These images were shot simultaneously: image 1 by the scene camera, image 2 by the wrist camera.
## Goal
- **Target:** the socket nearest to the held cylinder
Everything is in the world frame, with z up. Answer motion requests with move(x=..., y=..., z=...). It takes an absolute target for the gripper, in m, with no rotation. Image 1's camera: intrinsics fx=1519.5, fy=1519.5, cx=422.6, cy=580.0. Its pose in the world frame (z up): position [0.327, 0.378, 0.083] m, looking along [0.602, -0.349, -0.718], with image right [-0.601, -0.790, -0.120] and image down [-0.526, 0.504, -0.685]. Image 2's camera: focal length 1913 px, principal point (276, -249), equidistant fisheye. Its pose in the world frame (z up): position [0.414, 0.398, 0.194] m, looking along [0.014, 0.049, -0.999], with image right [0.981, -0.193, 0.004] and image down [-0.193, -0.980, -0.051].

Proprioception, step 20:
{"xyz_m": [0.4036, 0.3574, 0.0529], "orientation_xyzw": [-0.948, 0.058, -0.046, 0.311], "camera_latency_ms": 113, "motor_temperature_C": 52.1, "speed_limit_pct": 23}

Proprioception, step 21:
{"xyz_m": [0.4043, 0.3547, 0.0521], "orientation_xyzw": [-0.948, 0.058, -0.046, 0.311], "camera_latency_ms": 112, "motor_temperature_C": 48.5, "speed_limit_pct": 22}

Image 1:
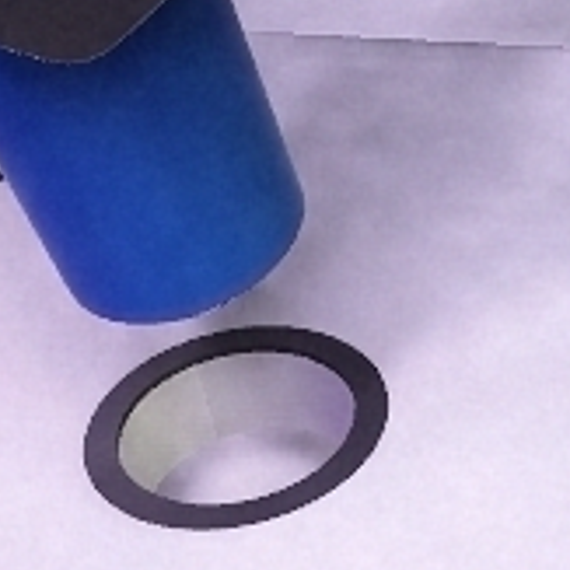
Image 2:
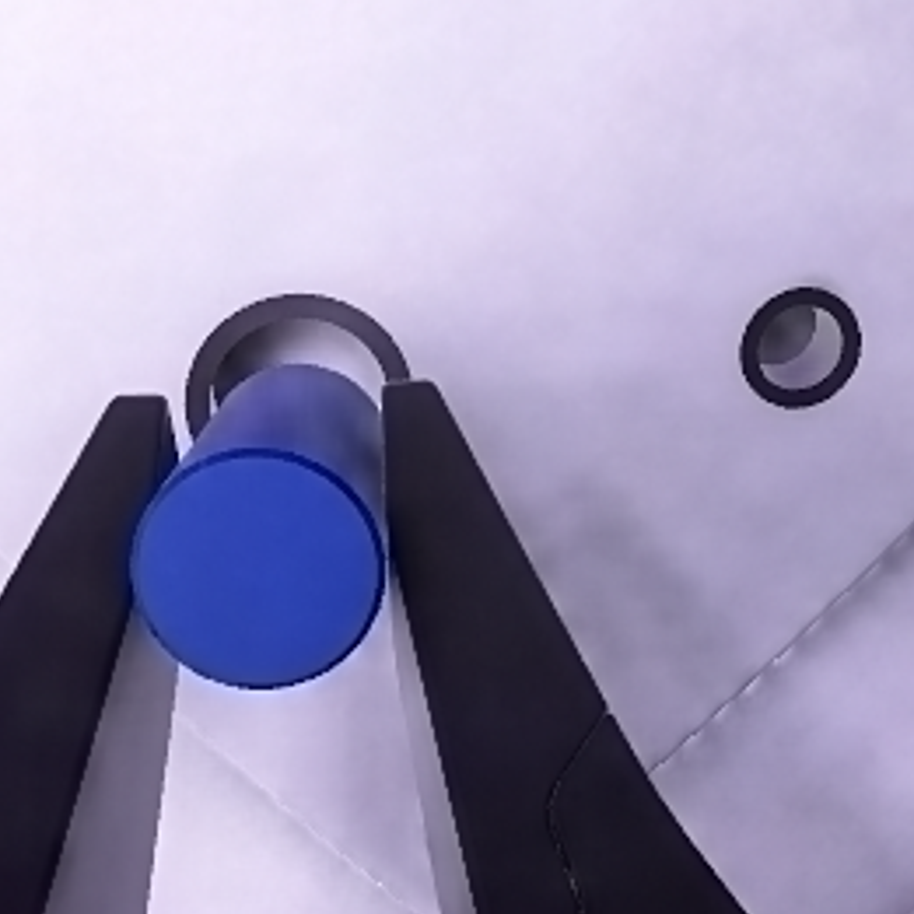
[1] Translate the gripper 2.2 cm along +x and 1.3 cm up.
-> move(x=0.4263, y=0.3547, z=0.0651)
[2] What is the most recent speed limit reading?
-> 22%
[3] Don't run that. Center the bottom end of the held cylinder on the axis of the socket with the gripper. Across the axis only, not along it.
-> move(x=0.4046, y=0.3546, z=0.0521)
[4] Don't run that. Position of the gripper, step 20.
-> [0.4036, 0.3574, 0.0529]
